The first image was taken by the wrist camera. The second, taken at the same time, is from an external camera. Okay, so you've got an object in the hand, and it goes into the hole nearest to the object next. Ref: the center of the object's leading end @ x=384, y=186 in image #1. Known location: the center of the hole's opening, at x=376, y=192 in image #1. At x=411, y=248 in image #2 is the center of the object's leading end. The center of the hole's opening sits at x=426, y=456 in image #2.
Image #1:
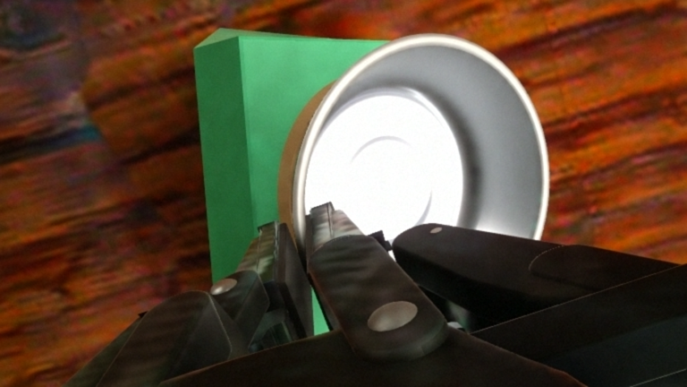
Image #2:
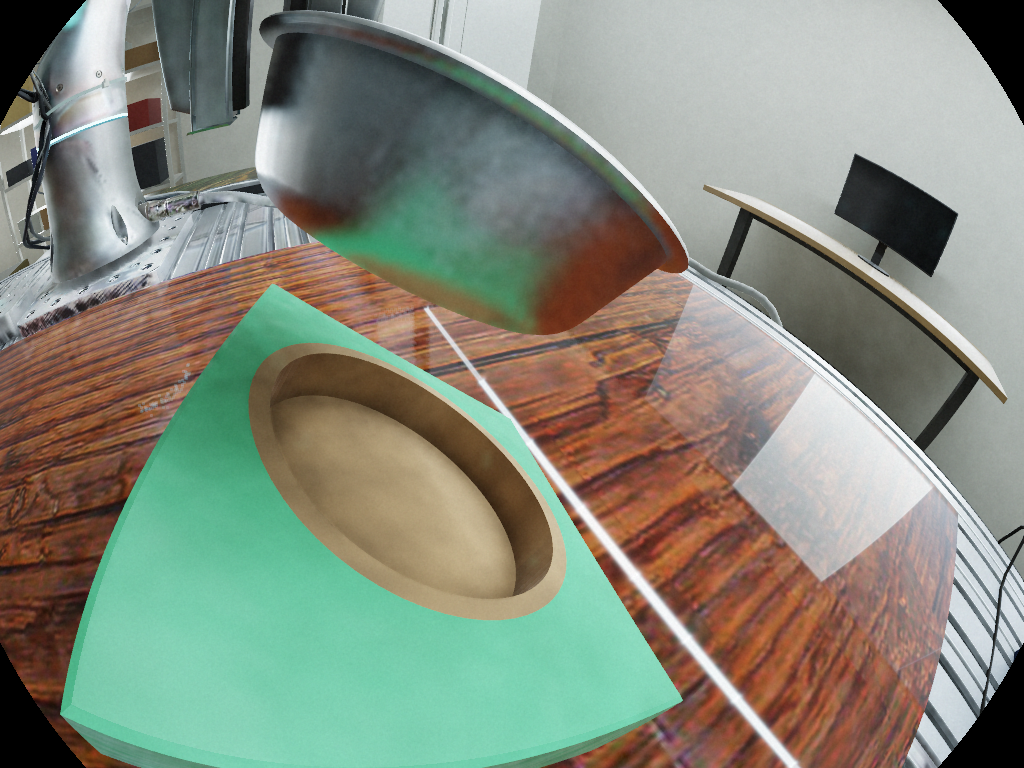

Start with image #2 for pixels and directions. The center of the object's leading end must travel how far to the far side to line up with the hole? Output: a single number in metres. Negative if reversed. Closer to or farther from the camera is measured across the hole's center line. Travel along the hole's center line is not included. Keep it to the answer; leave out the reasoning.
0.0050

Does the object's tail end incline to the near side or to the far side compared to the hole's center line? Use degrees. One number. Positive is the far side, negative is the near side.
-8

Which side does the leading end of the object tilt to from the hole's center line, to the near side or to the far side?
Far side

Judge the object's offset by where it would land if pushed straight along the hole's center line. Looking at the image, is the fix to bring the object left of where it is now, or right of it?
The fix is to bring it right.

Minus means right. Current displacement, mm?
25.0 mm

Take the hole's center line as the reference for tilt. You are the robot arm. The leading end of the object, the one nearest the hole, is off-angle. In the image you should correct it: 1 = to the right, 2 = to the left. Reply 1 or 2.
2
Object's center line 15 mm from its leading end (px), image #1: x=418, y=192
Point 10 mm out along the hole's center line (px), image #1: x=398, y=192
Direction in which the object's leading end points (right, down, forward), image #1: [-0.52, -0.10, 0.85]
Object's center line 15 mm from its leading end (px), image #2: x=456, y=171
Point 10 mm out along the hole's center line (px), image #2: x=454, y=420
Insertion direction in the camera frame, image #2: [-0.62, 0.76, 0.20]
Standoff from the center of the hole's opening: 0.0321 m
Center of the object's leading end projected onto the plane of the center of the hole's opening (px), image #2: x=317, y=393
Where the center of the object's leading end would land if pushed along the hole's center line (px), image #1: x=311, y=186
